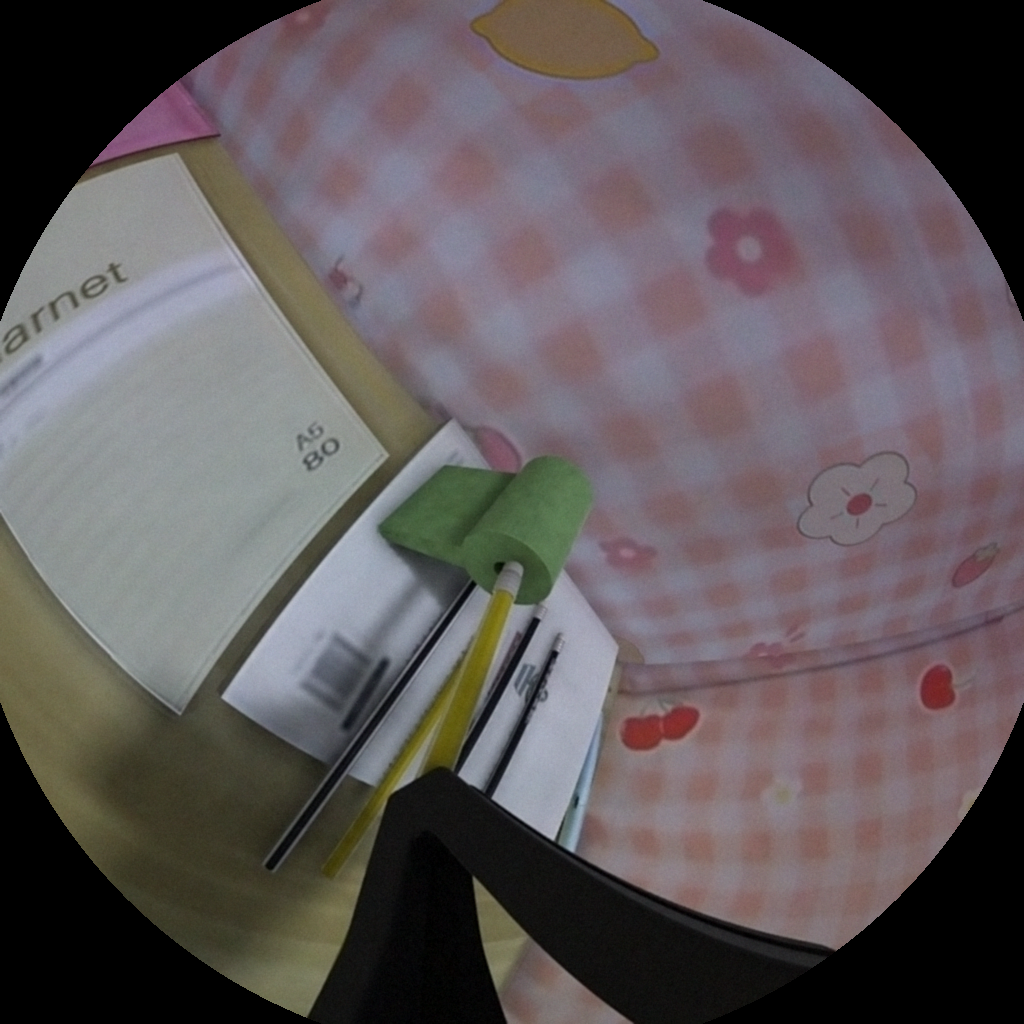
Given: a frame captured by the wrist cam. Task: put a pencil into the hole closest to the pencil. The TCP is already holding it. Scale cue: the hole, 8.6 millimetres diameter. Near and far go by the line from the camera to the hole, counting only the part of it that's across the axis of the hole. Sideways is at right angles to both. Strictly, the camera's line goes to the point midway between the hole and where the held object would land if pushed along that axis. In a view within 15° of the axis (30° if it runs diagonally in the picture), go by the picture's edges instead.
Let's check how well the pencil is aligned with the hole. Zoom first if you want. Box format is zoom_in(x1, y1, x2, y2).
zoom_in(420, 530, 530, 640)
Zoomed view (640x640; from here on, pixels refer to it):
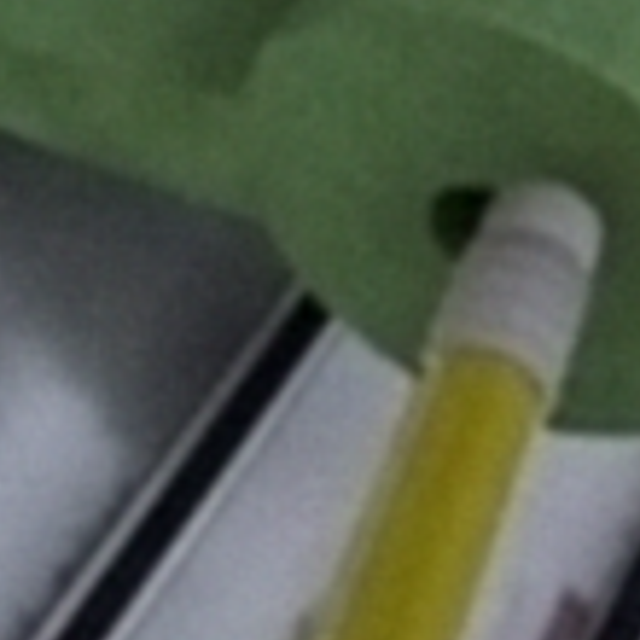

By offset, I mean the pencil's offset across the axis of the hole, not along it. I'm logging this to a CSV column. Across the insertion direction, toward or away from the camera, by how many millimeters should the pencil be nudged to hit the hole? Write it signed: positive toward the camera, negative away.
-5.8

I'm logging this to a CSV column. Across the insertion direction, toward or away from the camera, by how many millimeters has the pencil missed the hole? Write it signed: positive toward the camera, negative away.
5.8

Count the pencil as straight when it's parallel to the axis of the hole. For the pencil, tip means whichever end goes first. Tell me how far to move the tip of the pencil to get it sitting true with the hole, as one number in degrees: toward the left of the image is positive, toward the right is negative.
-7°

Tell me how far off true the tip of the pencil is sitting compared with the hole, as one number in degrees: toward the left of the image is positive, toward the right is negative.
7°

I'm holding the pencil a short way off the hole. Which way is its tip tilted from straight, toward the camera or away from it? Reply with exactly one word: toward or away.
away

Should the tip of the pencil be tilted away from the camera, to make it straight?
No

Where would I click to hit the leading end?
(547, 219)

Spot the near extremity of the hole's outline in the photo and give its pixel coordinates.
(515, 200)

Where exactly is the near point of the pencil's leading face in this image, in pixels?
(570, 181)

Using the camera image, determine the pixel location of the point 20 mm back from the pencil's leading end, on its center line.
(455, 462)

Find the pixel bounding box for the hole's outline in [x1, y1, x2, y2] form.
[426, 184, 558, 290]

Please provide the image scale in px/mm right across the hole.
16.7

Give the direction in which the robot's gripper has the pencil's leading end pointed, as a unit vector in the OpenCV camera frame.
[0.23, -0.50, 0.83]

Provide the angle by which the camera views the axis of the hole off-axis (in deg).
53

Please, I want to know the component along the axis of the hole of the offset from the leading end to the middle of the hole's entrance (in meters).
0.0012

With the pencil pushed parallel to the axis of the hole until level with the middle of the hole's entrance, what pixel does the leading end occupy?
(555, 206)
